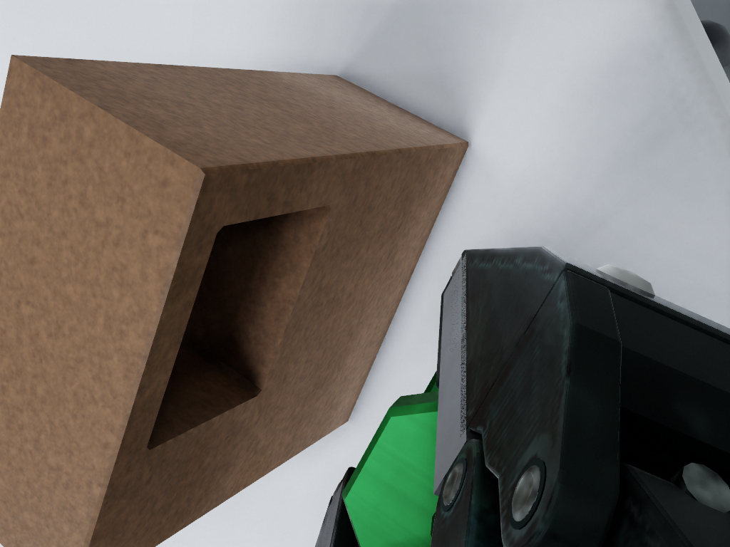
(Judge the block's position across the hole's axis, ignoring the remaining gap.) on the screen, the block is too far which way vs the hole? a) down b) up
b

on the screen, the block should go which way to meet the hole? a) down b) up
a

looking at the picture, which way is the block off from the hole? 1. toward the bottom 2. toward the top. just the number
2

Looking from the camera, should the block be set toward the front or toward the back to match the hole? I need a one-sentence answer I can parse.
It should be set toward the front.

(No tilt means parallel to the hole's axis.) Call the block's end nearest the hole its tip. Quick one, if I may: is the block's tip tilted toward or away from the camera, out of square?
Toward

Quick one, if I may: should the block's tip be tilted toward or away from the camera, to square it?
Away

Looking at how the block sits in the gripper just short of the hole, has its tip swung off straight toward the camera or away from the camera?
Its tip has swung 7° toward the camera.
